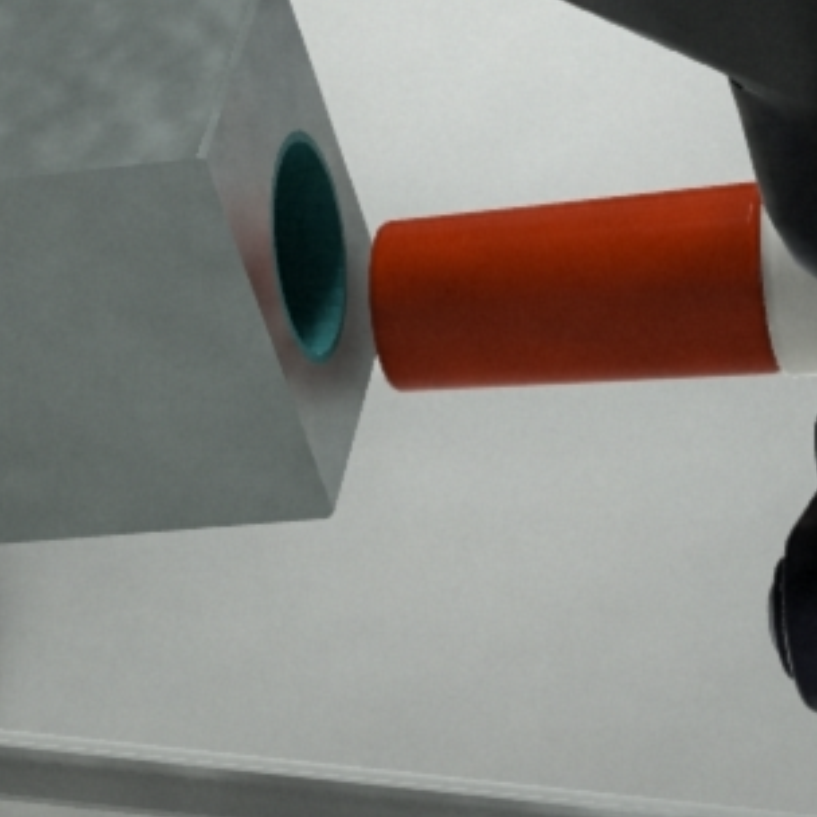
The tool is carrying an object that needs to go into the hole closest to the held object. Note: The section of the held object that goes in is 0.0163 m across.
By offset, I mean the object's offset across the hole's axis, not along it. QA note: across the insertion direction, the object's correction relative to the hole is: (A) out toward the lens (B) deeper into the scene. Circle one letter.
A
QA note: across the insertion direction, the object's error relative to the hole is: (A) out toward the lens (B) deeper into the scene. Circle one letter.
B
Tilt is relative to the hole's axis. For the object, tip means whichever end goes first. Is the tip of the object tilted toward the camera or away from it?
toward
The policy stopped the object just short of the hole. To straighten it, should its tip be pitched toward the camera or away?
Its tip should be pitched away from the camera.
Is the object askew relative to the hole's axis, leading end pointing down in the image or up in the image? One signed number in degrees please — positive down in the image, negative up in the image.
-1
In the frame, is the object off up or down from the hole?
down
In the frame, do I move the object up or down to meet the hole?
up
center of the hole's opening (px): (309, 247)
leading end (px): (388, 307)
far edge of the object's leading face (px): (408, 304)
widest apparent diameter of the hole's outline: 214 px
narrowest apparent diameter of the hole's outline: 67 px
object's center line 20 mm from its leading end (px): (607, 290)
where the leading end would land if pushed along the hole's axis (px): (351, 310)
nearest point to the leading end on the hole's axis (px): (347, 243)
